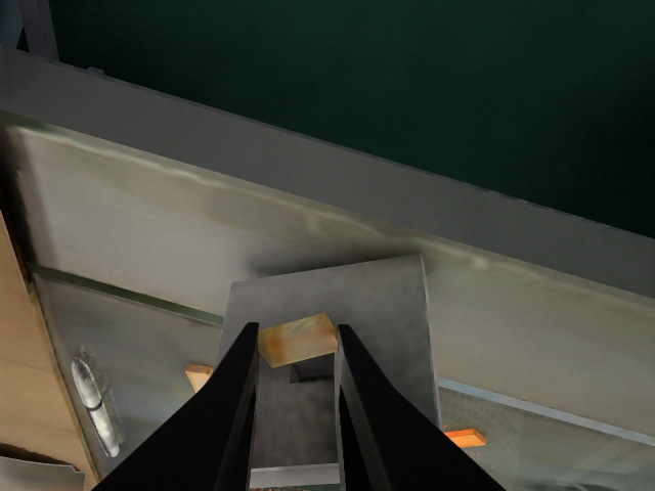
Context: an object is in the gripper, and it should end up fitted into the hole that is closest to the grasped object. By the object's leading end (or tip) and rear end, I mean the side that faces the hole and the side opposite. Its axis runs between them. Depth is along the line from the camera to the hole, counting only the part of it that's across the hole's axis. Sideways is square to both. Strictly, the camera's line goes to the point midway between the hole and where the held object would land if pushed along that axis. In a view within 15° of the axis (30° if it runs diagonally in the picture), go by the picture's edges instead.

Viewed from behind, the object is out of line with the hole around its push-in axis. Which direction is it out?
Counterclockwise
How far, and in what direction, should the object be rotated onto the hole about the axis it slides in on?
6 degrees clockwise
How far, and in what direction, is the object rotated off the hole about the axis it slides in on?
6 degrees counterclockwise
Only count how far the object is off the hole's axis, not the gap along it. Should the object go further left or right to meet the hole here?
right
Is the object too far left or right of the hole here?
left
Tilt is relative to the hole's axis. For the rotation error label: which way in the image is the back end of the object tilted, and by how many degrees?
Left, 4°
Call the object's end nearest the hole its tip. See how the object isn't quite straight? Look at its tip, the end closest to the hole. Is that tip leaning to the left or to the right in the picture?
Right
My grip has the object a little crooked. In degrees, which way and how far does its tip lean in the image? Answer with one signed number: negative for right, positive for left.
-4°
